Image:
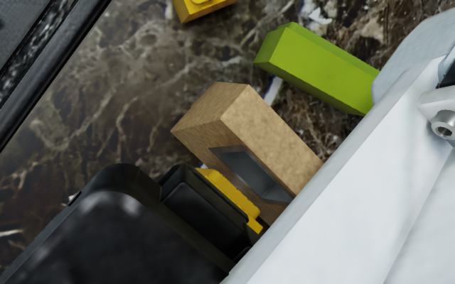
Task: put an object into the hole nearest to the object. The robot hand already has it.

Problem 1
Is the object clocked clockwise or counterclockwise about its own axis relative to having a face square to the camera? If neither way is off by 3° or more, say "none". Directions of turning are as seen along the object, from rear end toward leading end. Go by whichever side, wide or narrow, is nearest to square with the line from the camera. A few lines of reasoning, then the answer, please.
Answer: Across its leading end, its midline runs from (204, 167) to (248, 209)
Square to the camera, that would run from (201, 168) to (252, 209)
So it's rolled about 21° clockwise
=> clockwise
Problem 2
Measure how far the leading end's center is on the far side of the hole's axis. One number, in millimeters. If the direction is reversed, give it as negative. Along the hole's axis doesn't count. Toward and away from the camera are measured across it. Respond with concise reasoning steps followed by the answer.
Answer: Leading end at (227, 188), hole at (254, 177)
Gap along the axis ≈ 14.3 mm
Pushed straight in, it lands at (248, 163)
Its miss has a component of 7.2 px to the near side
Scale that way ≈ 0.64 px/mm
Offset = 7.2 / 0.64 = 11.2 mm
=> -11.2
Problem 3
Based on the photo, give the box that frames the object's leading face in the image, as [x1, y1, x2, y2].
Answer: [193, 166, 263, 213]
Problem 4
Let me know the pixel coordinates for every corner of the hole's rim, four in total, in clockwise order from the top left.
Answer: (215, 153), (244, 151), (297, 203), (262, 198)
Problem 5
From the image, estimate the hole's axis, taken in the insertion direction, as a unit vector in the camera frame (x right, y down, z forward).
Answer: [0.62, -0.73, 0.29]
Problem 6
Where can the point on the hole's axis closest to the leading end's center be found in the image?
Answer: (234, 201)
